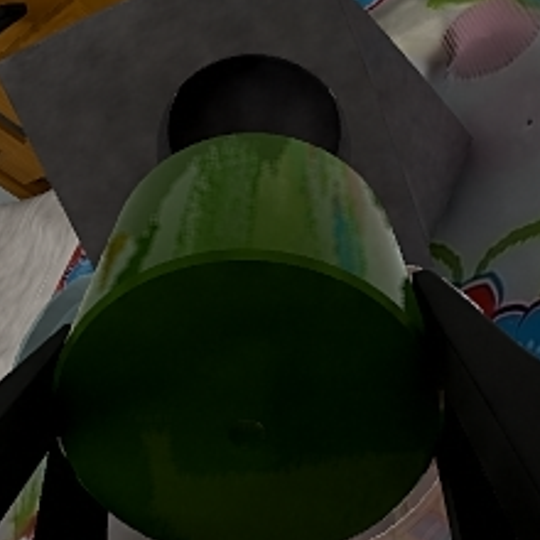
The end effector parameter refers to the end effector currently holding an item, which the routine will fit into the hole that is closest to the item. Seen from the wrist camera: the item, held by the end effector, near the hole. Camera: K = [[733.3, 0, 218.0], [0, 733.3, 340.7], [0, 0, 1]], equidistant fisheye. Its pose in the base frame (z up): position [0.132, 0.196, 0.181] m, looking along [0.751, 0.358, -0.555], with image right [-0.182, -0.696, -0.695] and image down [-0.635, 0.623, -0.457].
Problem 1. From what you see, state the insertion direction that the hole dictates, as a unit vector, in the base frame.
[0.95, 0.00, -0.32]
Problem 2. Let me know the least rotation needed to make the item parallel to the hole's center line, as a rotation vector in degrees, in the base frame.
[1, 3, 4]
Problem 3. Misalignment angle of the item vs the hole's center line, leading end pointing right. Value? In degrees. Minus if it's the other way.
1
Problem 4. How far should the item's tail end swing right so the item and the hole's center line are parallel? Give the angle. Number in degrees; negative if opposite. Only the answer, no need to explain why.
1
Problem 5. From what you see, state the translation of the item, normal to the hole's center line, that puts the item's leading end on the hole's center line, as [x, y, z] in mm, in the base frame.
[1.6, -4.6, 4.7]
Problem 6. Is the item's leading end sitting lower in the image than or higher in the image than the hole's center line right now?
Lower
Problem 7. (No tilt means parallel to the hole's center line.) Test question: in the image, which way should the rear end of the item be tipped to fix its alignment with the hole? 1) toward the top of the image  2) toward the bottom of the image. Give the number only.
1
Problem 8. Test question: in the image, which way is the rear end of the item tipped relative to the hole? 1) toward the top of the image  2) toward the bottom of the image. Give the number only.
2
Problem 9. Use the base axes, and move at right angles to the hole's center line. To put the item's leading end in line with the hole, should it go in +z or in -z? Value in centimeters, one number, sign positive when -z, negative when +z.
-0.5
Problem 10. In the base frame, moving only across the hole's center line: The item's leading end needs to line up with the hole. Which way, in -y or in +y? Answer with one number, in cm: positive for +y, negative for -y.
-0.5
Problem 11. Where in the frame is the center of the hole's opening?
[253, 151]
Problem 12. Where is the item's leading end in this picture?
[253, 272]
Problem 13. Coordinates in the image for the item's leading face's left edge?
[111, 269]
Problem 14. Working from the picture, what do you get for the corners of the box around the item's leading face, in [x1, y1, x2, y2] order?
[110, 134, 396, 388]
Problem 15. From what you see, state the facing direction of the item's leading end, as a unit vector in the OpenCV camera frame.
[0.06, -0.54, 0.84]
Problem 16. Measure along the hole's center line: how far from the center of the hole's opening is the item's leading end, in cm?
Hard to tell from nearly end-on: about 5.4 to 7.5 cm. A side view would settle it.
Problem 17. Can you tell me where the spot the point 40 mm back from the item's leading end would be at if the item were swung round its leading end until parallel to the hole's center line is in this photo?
[251, 385]
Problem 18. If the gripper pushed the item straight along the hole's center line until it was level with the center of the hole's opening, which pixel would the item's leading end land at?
[254, 175]
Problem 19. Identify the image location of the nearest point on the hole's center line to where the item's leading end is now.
[252, 236]
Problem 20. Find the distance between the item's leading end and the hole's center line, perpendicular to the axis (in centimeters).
0.7 cm
